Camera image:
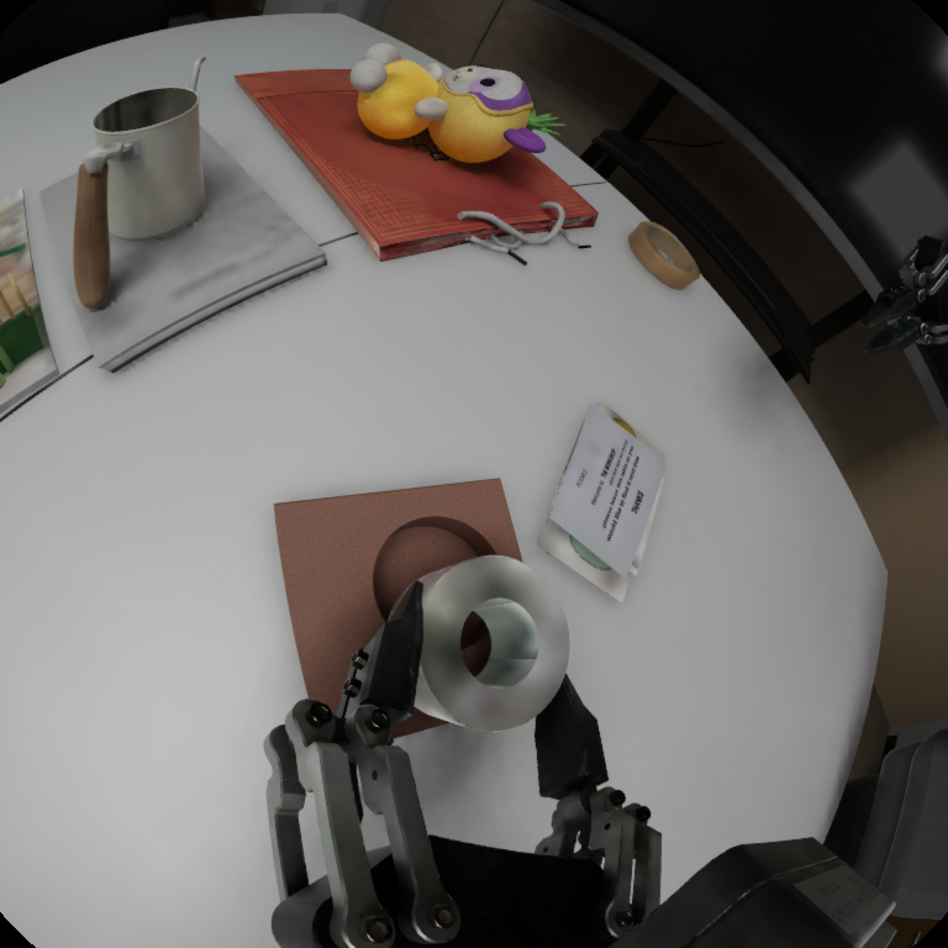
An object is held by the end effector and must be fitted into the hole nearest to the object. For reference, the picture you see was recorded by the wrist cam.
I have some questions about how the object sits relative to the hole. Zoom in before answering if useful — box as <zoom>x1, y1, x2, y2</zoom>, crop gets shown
<zoom>180, 450, 620, 890</zoom>
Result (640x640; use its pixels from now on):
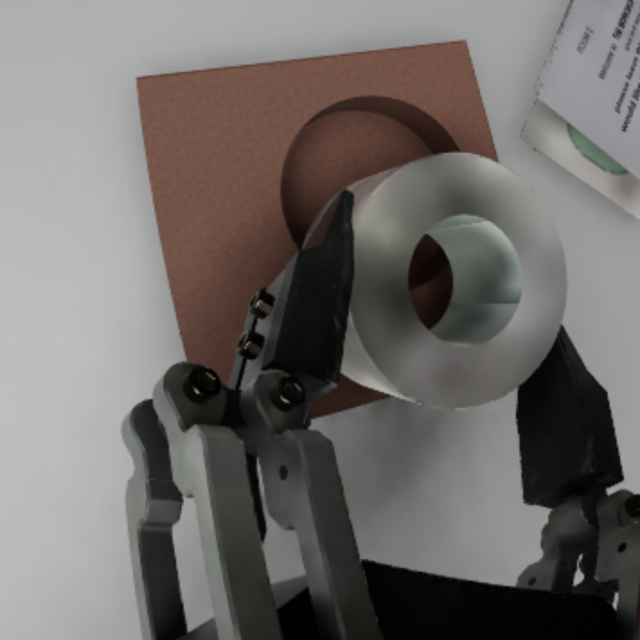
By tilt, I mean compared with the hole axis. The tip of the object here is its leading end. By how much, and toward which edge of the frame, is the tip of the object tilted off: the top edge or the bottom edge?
2° toward the top edge
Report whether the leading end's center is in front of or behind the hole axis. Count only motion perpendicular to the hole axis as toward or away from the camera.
In front
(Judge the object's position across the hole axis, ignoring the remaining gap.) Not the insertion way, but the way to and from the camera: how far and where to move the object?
8.4 mm farther from the camera
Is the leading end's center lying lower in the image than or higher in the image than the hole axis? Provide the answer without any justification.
Lower
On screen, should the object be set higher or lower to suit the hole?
higher
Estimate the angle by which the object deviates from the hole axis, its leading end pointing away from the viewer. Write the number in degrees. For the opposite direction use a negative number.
-7
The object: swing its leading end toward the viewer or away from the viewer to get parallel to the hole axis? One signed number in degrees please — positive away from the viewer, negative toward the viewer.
+7
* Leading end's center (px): [404, 282]
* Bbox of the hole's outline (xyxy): [280, 96, 472, 294]
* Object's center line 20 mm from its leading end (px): [441, 281]
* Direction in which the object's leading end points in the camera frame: [-0.49, 0.33, 0.80]
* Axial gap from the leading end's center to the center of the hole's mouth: 24.2 mm
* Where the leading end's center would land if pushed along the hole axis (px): [376, 282]
